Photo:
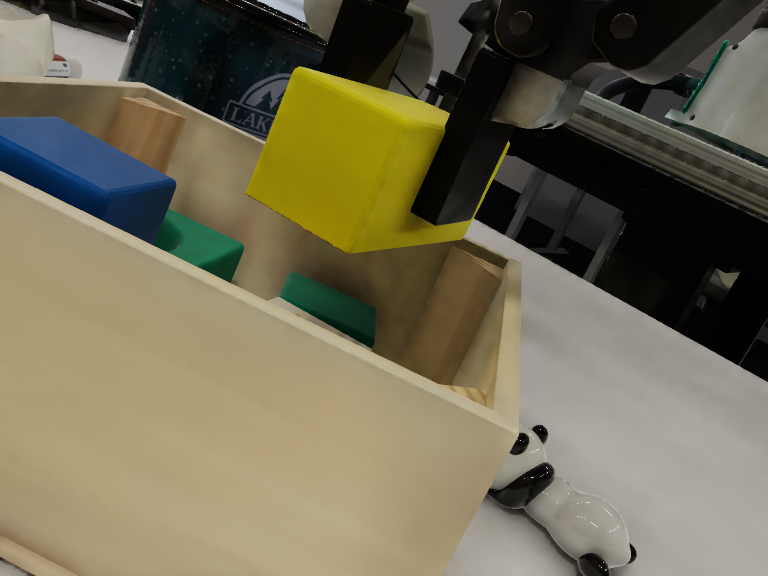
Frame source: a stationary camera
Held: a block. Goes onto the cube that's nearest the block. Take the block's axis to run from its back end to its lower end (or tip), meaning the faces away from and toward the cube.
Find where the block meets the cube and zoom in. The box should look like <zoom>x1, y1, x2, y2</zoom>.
<zoom>90, 10, 550, 470</zoom>
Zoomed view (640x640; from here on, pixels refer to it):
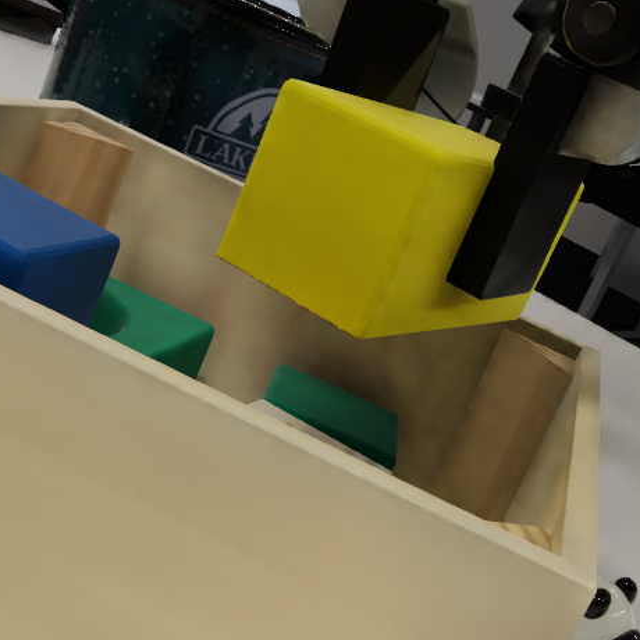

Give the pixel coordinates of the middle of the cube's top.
(295, 450)

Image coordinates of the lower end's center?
(382, 291)

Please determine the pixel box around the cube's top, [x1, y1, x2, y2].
[179, 396, 399, 516]

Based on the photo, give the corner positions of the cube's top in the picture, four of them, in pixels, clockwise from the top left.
(179, 425), (261, 396), (399, 473), (336, 516)

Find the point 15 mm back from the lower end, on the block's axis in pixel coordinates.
(416, 210)

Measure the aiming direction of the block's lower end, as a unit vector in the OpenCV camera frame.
[-0.38, 0.87, 0.31]

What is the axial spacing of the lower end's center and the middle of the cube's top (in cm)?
3.20

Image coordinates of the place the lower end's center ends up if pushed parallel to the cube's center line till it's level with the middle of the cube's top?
(312, 452)

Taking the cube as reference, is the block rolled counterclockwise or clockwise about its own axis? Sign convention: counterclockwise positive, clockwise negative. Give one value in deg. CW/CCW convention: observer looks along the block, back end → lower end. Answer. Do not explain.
-9

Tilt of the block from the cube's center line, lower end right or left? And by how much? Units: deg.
1 degree right

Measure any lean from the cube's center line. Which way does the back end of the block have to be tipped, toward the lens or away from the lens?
Away from the lens

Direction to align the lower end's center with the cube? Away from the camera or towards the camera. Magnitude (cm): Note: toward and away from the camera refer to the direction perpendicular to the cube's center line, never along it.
0.25 cm towards

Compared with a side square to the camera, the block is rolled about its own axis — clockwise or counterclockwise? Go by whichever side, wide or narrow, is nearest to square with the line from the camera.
Clockwise
